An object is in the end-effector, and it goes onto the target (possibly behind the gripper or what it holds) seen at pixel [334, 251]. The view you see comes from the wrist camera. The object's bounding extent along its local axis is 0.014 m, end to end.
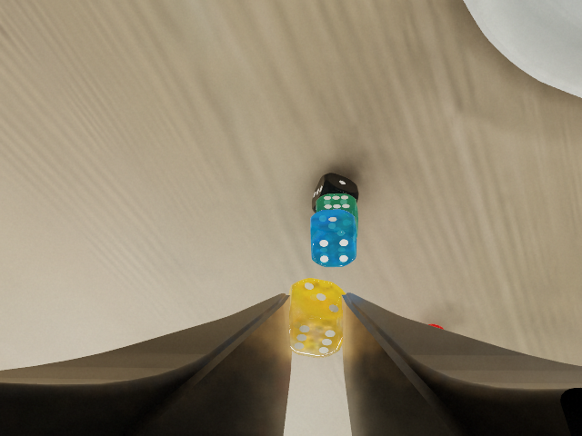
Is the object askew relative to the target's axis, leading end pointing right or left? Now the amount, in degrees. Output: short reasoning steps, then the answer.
Leading end at [314, 297]
10 mm back along its center line: [314, 326]
If it were straight, that would be at [314, 326]
The difference has a component of 0.6 px left
At about 4.18 px/mm, that's 0.6 / 4.18 = 0.1 mm
Its back end leans asin(0.1 / 10) = 1° that way, so its leading end points right
So: Right, 1°

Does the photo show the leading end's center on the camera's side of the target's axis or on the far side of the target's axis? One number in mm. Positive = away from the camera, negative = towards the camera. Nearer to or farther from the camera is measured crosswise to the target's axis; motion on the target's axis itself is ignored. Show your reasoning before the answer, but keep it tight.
Leading end at [314, 297], target at [334, 251]
Gap along the axis ≈ 20.6 mm
Pushed straight on, it lands at [313, 249]
Its miss has a component of 2.1 px towards the camera
Scale that way ≈ 2.65 px/mm
Offset = 2.1 / 2.65 = 0.8 mm
So: -0.8

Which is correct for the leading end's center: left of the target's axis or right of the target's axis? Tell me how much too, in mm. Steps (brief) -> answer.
Leading end at [314, 297], target at [334, 251]
Gap along the axis ≈ 20.6 mm
Pushed straight on, it lands at [313, 249]
Its miss has a component of 20.2 px left
Scale that way ≈ 3.3 px/mm
Offset = 20.2 / 3.3 = 6.1 mm
So: Left, 6.1 mm
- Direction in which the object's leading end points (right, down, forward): [0.05, -0.54, 0.84]
